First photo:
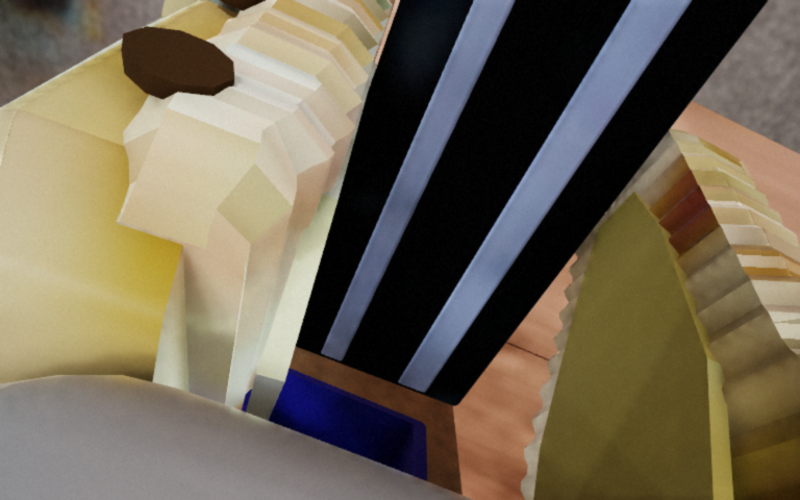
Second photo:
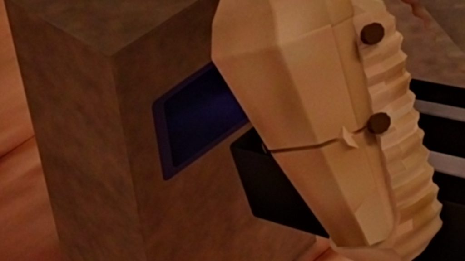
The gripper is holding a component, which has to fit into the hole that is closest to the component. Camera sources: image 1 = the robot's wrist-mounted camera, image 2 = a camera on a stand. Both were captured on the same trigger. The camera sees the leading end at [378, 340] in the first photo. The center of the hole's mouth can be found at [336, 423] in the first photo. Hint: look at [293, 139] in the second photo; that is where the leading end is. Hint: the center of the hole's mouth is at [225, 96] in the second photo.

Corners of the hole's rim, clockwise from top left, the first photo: [270, 365], [413, 423], [412, 491], [240, 424]
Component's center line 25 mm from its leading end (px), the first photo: [408, 284]
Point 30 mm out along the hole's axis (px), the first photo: [372, 352]
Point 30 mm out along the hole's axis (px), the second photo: [286, 130]
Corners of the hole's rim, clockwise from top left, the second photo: [163, 101], [275, 24], [281, 92], [173, 169]
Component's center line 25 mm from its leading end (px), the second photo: [346, 151]
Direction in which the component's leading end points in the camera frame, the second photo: [-0.67, -0.16, 0.72]
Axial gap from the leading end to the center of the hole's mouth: 33.4 mm
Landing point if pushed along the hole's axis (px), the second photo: [224, 101]
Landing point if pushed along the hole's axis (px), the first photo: [338, 420]

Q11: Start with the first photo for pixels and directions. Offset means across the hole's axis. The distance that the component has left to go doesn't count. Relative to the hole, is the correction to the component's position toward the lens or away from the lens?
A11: Toward the lens

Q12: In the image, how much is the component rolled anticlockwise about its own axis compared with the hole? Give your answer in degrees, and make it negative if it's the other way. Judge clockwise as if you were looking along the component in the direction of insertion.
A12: 1

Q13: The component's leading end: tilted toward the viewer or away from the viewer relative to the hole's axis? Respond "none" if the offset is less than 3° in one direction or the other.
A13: Away

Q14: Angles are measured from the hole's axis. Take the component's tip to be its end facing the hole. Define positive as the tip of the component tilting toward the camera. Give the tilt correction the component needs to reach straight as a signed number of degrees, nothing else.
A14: 16
